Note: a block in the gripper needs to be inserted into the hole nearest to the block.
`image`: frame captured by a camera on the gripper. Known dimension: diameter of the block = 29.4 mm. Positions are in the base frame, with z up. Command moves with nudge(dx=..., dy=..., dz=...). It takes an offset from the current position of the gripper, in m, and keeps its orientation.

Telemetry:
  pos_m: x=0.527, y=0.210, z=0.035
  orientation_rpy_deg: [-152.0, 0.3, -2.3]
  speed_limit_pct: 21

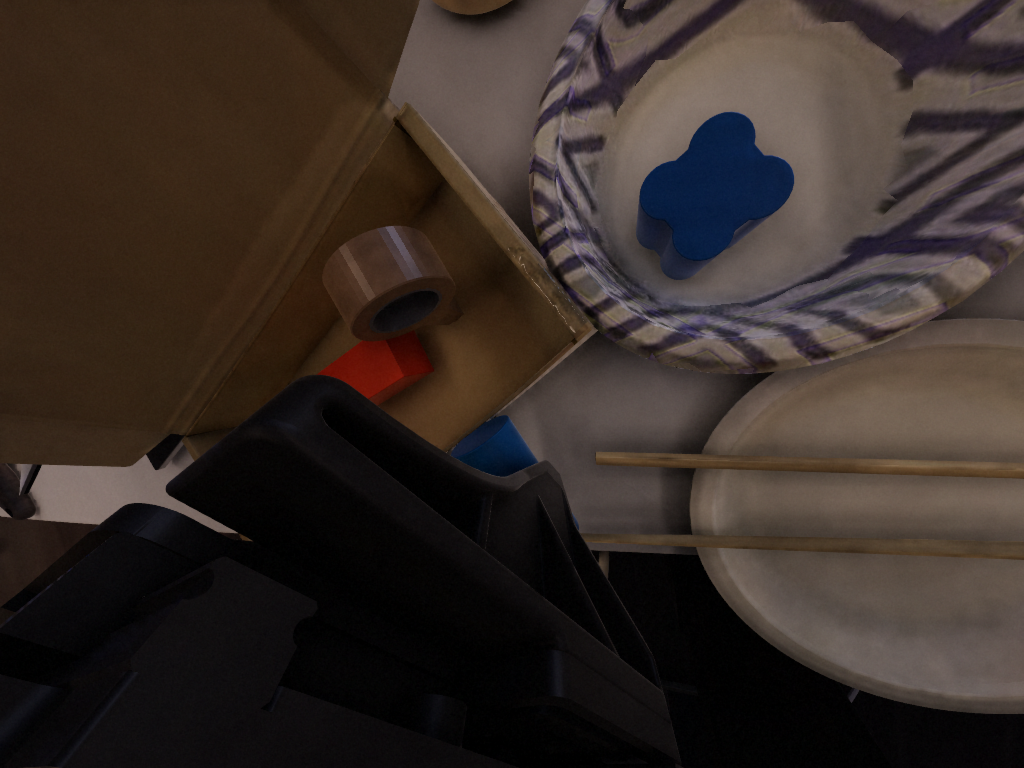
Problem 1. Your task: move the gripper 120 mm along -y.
nudge(dx=0.000, dy=-0.120, dz=0.000)
